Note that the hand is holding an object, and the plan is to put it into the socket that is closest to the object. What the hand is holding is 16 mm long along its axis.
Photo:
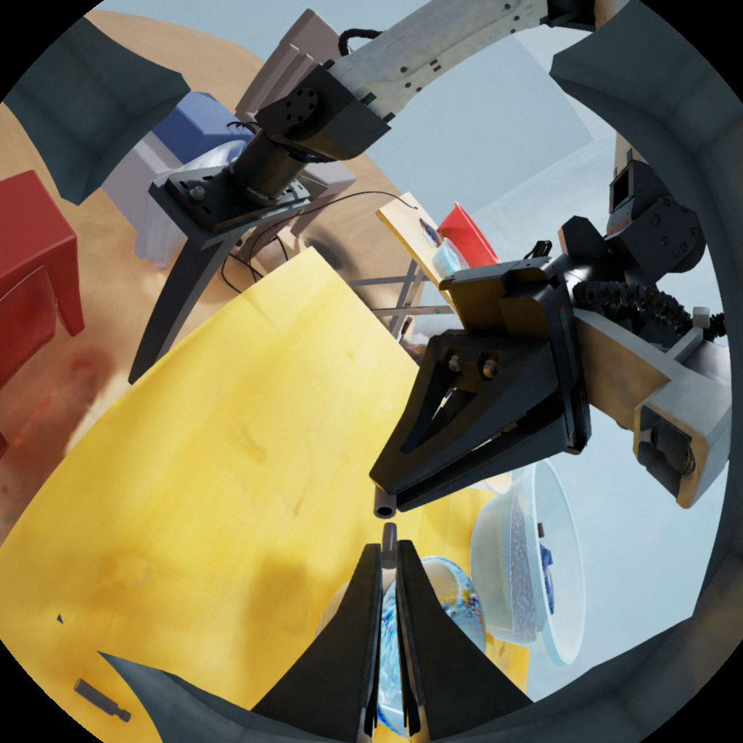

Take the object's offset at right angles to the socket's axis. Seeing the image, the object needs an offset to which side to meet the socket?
The left
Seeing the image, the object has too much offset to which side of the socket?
The right
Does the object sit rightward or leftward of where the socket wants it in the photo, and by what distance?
Rightward, 2.2 mm
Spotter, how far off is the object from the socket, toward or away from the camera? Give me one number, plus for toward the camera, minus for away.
+2.2 mm
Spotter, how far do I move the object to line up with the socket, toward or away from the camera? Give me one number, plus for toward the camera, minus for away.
-2.2 mm
